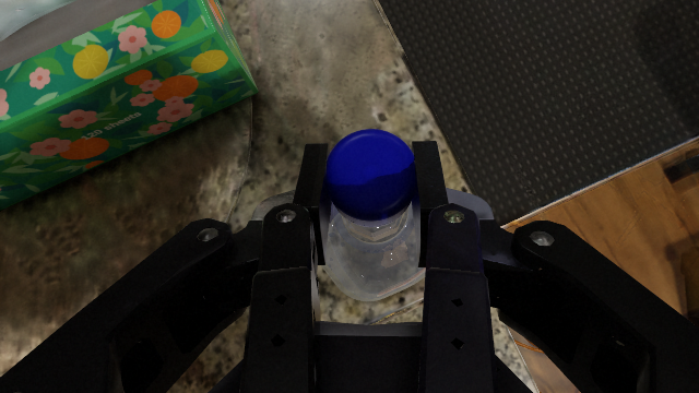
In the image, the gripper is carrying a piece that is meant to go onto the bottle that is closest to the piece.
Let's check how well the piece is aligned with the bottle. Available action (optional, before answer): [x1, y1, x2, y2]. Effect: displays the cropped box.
[290, 100, 480, 290]
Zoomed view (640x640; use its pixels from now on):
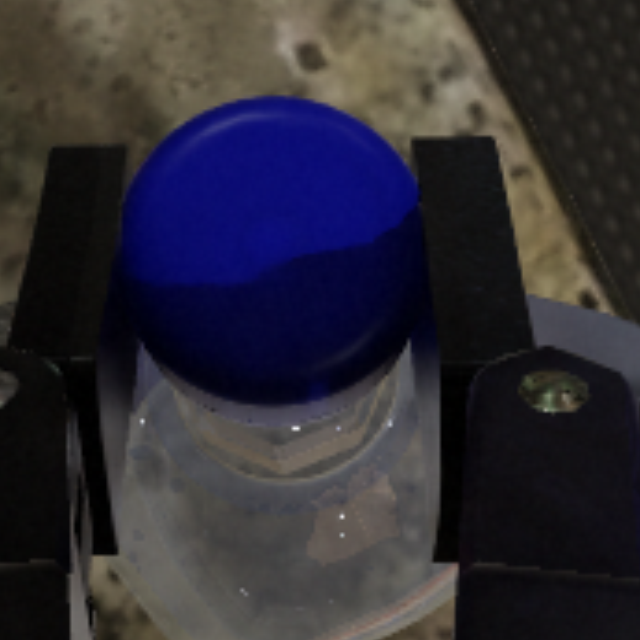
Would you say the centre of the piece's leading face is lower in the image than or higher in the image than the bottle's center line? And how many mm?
higher, 5.7 mm
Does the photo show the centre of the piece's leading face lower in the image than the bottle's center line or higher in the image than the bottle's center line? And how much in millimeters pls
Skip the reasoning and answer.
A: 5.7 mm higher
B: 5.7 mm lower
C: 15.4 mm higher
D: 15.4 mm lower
A
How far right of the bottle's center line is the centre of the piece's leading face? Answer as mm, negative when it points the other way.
-0.4
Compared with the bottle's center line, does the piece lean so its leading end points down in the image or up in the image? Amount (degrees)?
0°
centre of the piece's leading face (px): (274, 286)
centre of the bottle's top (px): (279, 345)
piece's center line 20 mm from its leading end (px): (271, 241)
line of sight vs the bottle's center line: 10°
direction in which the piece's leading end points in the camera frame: [0.06, 0.18, 0.98]
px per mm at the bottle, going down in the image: 9.5
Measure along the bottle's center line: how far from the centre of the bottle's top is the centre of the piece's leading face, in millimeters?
Hard to tell when looking along the axis: probably 0 to 17 mm. A side view would settle it.
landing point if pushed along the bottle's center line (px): (275, 291)
